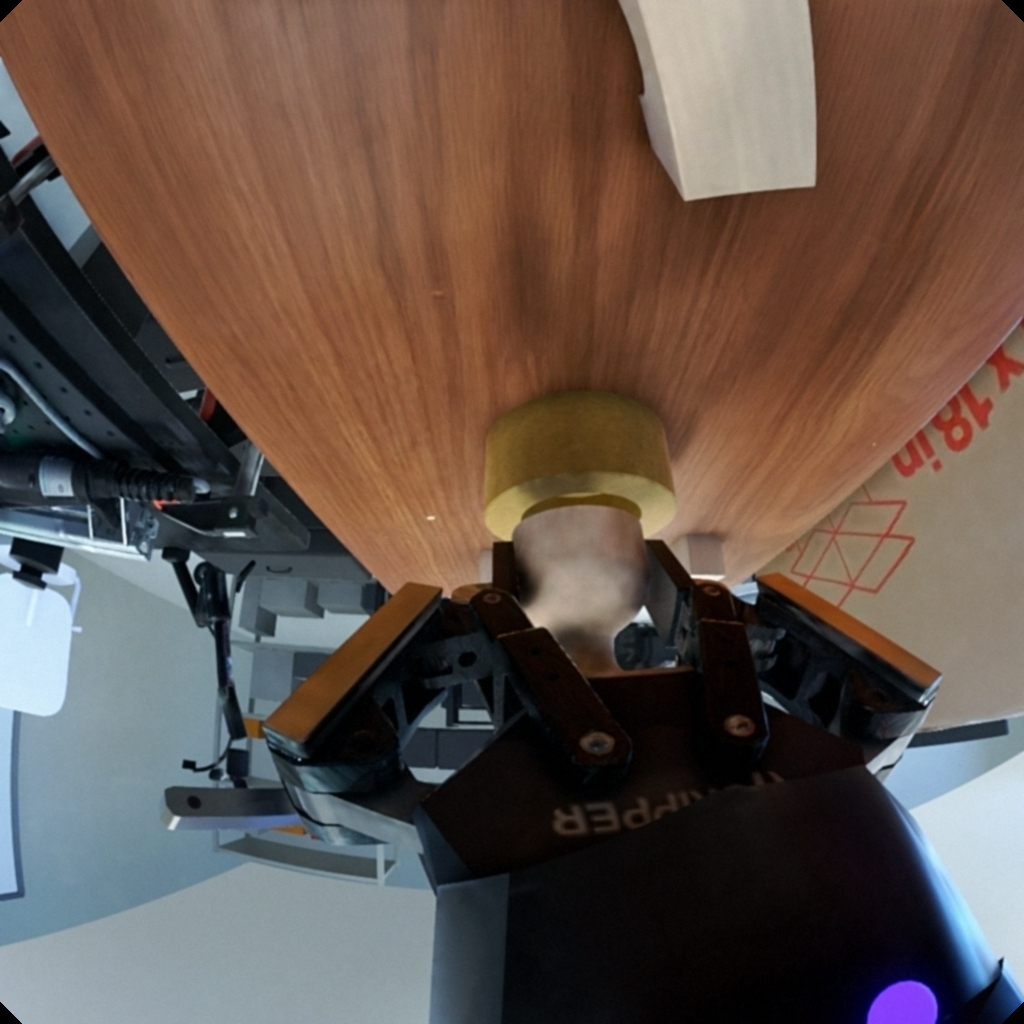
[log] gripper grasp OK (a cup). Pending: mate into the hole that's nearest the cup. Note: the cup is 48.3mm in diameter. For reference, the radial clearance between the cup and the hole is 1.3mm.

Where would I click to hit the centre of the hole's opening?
[581, 520]

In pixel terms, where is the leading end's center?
[576, 533]

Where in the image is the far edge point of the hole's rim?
[582, 541]

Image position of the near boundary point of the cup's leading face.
[574, 504]

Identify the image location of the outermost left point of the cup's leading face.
[512, 538]

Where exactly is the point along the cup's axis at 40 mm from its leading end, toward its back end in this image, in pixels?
[583, 646]

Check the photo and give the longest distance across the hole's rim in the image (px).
121 px

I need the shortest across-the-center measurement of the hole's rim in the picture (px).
49 px

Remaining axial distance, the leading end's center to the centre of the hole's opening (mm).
17.1 mm

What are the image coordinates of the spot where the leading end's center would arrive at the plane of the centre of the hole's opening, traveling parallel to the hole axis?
[574, 490]

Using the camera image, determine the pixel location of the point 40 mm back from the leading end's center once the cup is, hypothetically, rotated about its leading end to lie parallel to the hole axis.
[582, 646]

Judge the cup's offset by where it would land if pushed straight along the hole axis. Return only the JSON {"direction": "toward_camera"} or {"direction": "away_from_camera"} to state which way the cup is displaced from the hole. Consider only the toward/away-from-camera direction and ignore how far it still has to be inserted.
{"direction": "toward_camera"}

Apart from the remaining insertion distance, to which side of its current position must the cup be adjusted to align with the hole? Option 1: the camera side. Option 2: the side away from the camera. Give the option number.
2

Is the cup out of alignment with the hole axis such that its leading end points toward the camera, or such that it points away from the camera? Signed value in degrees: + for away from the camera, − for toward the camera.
1

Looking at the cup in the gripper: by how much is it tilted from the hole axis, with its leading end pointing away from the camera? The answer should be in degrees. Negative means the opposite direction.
1
